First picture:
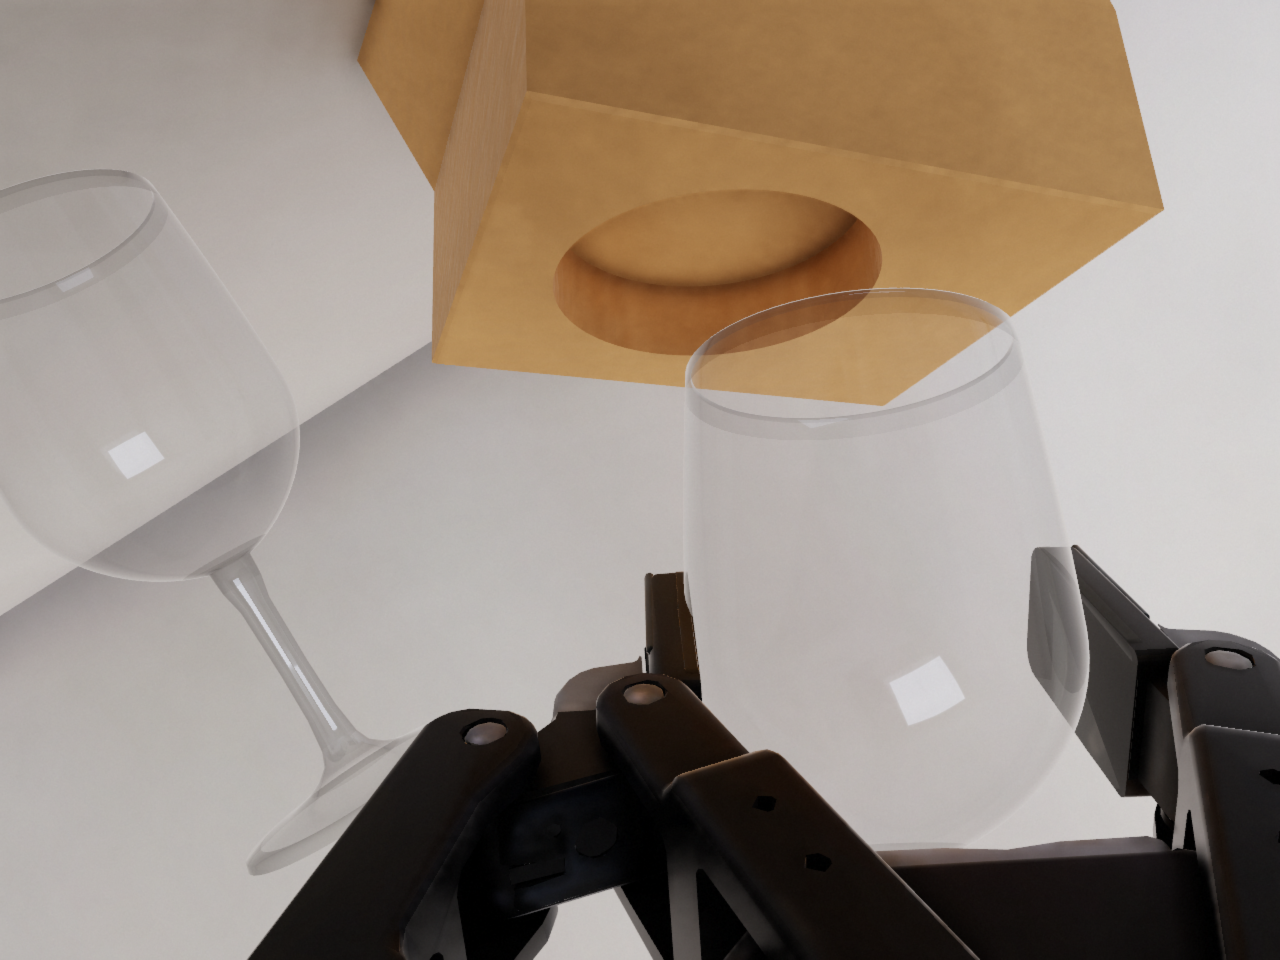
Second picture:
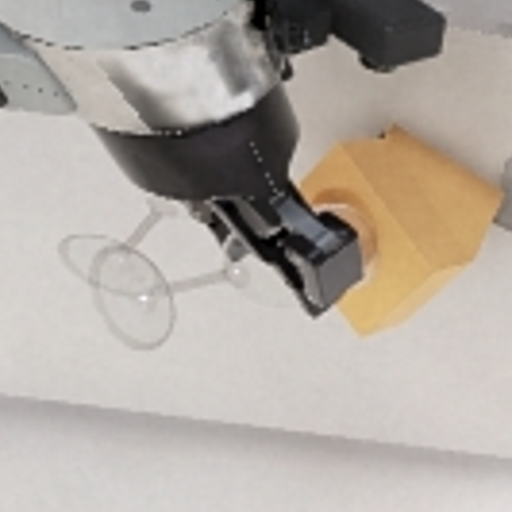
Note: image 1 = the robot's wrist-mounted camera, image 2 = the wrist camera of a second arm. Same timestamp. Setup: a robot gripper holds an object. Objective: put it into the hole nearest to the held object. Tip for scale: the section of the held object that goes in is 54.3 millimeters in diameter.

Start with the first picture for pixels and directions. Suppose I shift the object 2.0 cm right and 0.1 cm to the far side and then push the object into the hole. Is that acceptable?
Not yet. That move goes the wrong way. Move the object 2.0 cm left and 0.1 cm to the far side. Then slide it straight in.
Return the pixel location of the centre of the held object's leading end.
(846, 361)
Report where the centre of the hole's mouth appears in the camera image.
(716, 284)
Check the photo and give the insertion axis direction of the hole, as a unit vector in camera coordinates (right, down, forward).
[-0.05, -0.95, 0.32]
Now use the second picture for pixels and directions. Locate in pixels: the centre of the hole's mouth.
(342, 229)
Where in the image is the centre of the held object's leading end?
(345, 246)
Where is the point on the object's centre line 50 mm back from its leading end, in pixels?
(274, 263)
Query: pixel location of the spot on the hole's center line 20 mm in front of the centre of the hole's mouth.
(316, 234)
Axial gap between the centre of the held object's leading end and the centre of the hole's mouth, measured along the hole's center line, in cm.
1.8 cm
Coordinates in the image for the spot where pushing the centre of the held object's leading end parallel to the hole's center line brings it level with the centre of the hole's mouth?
(367, 241)
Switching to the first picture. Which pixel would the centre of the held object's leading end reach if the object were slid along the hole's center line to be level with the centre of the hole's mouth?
(834, 265)
